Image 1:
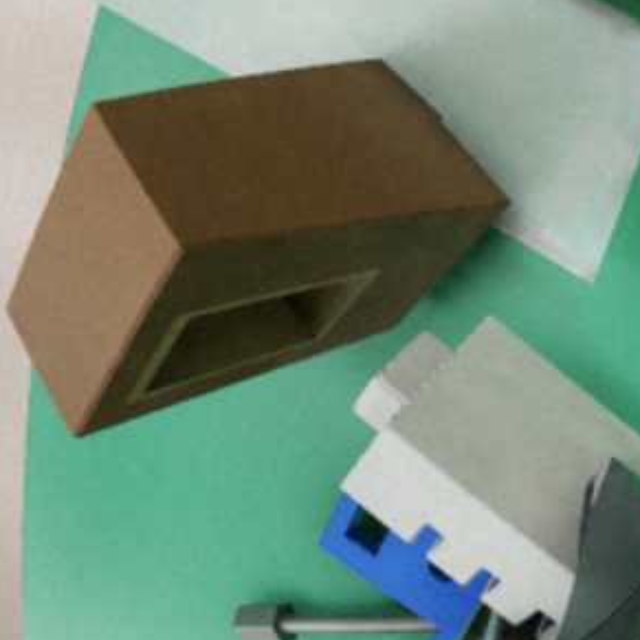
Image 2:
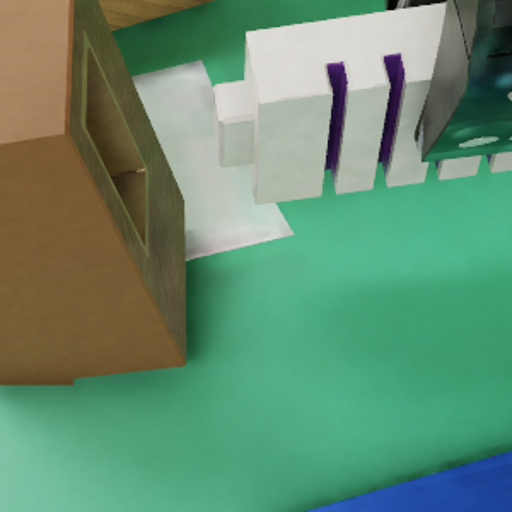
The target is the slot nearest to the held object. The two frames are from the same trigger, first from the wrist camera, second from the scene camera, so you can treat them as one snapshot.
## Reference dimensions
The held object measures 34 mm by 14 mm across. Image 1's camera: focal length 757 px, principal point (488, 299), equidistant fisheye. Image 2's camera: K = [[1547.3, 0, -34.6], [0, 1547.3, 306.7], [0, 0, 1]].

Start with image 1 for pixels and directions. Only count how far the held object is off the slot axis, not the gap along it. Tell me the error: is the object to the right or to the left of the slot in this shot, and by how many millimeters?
To the right, 11.3 millimeters

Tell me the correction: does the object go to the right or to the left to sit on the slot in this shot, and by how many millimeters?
To the left, 11.3 millimeters

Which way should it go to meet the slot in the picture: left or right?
Left

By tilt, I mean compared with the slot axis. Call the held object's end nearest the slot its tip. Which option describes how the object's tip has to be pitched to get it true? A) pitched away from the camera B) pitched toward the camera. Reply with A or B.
A

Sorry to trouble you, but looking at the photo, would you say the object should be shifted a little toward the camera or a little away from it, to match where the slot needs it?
toward

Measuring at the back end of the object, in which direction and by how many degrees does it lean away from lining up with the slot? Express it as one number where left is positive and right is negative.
-12.7°

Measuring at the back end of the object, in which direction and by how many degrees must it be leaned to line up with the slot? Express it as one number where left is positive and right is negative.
+12.7°

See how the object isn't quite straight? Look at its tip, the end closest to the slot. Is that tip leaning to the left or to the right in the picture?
Left
